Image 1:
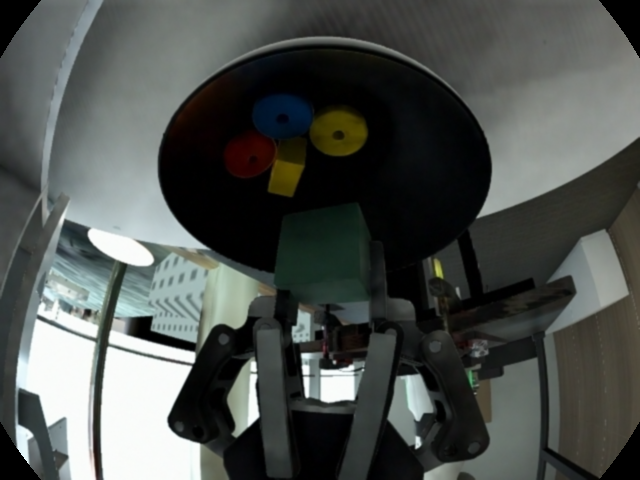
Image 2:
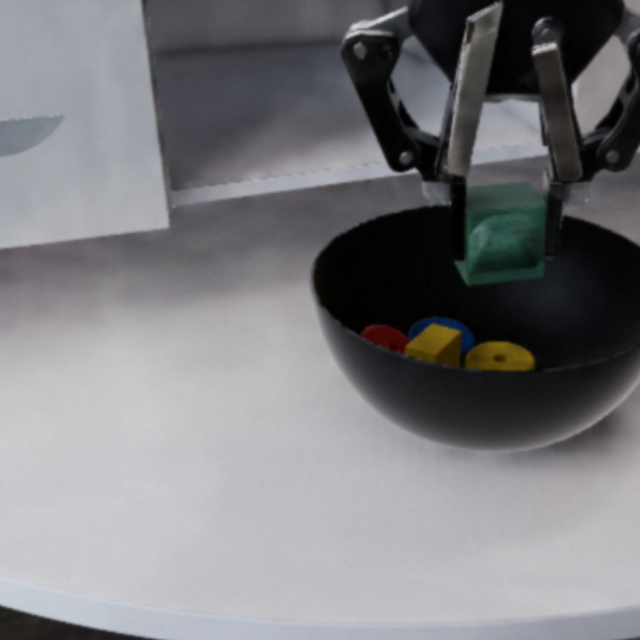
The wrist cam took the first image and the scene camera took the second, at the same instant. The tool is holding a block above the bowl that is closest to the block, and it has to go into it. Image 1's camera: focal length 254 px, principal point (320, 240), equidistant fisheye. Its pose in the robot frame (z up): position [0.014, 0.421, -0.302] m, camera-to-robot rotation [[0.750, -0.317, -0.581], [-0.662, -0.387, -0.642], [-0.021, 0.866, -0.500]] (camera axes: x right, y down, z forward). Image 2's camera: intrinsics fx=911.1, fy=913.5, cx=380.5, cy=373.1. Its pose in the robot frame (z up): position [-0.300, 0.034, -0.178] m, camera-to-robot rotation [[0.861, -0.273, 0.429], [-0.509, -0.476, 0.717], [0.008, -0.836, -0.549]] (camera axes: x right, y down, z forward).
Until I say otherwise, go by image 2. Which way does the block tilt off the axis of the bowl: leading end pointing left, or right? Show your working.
Leading end at (496, 268)
30 mm back along its center line: (499, 208)
If it were straight, that would be at (501, 208)
The difference has a component of 2.3 px left
At about 2.22 px/mm, that's 2.3 / 2.22 = 1.0 mm
Its back end leans asin(1.0 / 30) = 2° that way, so its leading end points right
So: right

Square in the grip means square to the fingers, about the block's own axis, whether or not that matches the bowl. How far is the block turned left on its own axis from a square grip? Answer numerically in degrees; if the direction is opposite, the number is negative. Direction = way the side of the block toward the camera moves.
-14

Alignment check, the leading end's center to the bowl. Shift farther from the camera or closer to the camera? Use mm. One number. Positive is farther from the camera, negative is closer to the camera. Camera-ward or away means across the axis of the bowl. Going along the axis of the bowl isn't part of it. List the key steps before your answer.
Image 2: leading end at (496, 268), bowl at (490, 274)
Image 1: leading end at (329, 225), bowl at (323, 219)
Let g be the gap along the axis, d the offset away from image 2's camera, and s the offset to the right in image 2
s ≈ 2.8 mm
In image 2 it looks 3.1 mm out along the axis: 0.89 g + 0.45 d = 3.1
In image 1 it looks 3.4 mm out along the axis: 0.82 g - 0.57 d - 0.03 s = 3.4
Solving: g = 3.8 mm, d = -0.6 mm
So: +0.6

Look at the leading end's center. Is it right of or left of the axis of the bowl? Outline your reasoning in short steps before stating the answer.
Leading end at (496, 268), bowl at (490, 274)
Gap along the axis ≈ 3.8 mm
Pushed straight in, it lands at (496, 275)
Its miss has a component of 6.0 px right
Scale that way ≈ 2.12 px/mm
Offset = 6.0 / 2.12 = 2.8 mm
So: right
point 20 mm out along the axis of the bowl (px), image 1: (323, 254)
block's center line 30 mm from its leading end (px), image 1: (326, 282)
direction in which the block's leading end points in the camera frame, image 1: [0.06, -0.86, 0.50]
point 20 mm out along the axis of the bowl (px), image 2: (493, 235)
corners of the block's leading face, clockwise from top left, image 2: (450, 257), (524, 250), (544, 278), (466, 286)
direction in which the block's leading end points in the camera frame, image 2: [0.03, 0.84, 0.54]
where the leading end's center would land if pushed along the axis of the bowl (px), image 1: (329, 219)

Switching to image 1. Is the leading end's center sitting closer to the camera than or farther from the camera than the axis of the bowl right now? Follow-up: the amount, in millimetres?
farther, 0.5 mm

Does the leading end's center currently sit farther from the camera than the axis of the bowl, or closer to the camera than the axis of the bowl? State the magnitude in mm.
farther, 0.5 mm
